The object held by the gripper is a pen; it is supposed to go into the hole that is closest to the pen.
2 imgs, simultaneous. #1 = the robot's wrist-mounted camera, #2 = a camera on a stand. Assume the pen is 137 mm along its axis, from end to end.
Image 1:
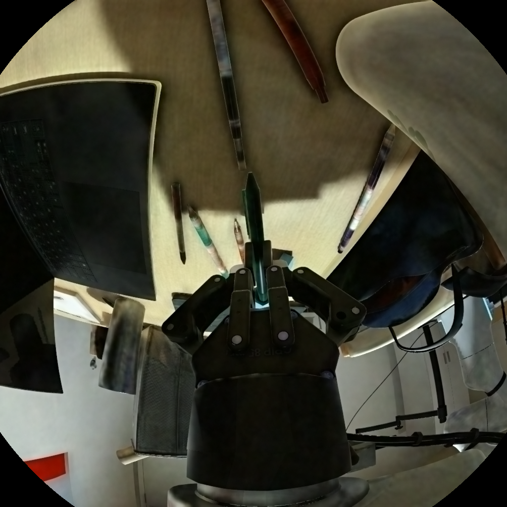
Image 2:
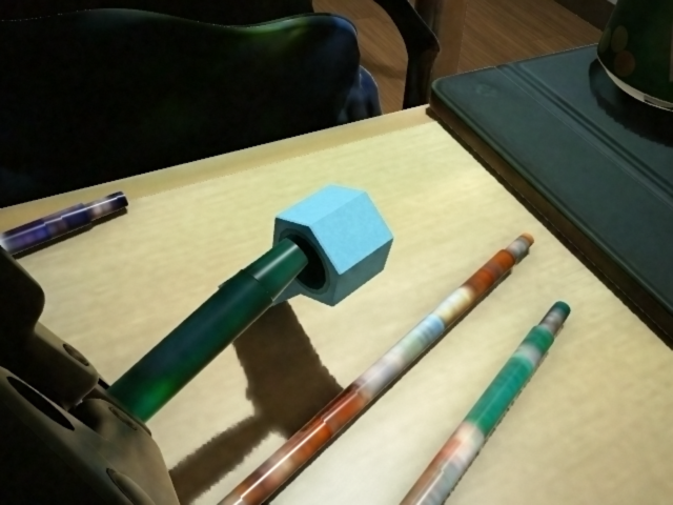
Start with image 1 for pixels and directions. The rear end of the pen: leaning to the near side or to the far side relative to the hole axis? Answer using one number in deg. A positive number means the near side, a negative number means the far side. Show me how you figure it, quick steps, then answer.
If it were straight, the pen would be seen about 25° from end-on
It's seen about 42° from end-on
Its rear end leans 42 - 25 = 17° to the far side, so its leading end points to the near side
=> -17
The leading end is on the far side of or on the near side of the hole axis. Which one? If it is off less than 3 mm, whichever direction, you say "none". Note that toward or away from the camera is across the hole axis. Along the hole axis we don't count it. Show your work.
Image 1: leading end at (263, 298), hole at (263, 294)
Image 2: leading end at (296, 250), hole at (303, 262)
Let g be the gap along the axis, d the offset away from image 1's camera, and s the offset to the right in image 1
s ≈ 0.0 mm
In image 1 it looks -4.4 mm out along the axis: 0.44 g + 0.9 d = -4.4
In image 2 it looks -0.2 mm out along the axis: 0.88 g + 0.4 d + 0.27 s = -0.2
Solving: g = 2.6 mm, d = -6.1 mm
=> Near side
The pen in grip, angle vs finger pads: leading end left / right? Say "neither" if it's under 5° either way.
neither
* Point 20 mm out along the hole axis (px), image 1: (262, 286)
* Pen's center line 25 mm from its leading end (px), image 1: (261, 282)
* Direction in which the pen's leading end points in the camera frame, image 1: [0.10, 0.81, 0.58]
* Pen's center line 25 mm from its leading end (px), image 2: (223, 317)
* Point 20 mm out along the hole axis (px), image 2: (244, 300)
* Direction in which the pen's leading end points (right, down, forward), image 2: [0.70, -0.65, 0.29]
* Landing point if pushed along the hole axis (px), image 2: (304, 245)
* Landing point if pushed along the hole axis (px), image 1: (263, 299)
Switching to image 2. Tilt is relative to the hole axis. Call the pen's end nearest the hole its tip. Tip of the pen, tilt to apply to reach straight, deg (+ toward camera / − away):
-14°
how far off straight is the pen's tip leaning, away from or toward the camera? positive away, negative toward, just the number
-14°
